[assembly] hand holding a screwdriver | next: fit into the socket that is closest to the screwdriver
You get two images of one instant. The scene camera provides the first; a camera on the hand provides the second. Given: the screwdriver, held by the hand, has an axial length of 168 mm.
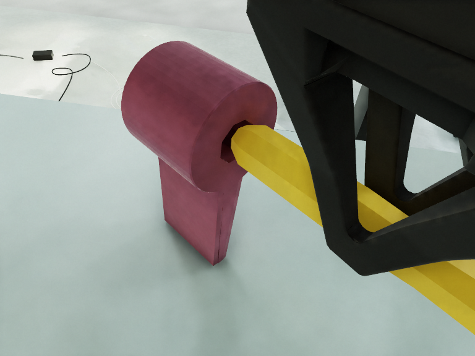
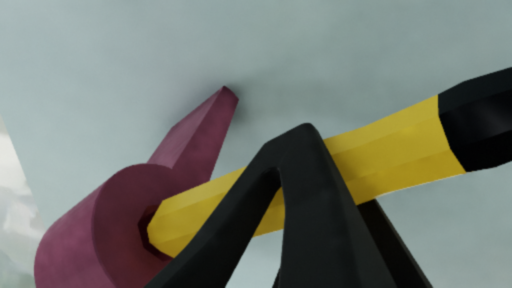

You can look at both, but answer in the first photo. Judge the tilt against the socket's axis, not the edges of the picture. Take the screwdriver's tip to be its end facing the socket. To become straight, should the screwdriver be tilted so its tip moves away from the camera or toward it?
It should be tilted so its tip moves toward the camera.

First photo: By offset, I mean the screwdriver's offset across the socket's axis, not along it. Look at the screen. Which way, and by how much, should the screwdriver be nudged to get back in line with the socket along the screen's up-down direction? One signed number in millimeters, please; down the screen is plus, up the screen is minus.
+2 mm

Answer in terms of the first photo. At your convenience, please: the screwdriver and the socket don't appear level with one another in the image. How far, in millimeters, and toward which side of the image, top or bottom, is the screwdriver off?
Toward the top, 2 mm

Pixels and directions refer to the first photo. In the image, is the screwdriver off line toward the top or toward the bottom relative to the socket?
Toward the top
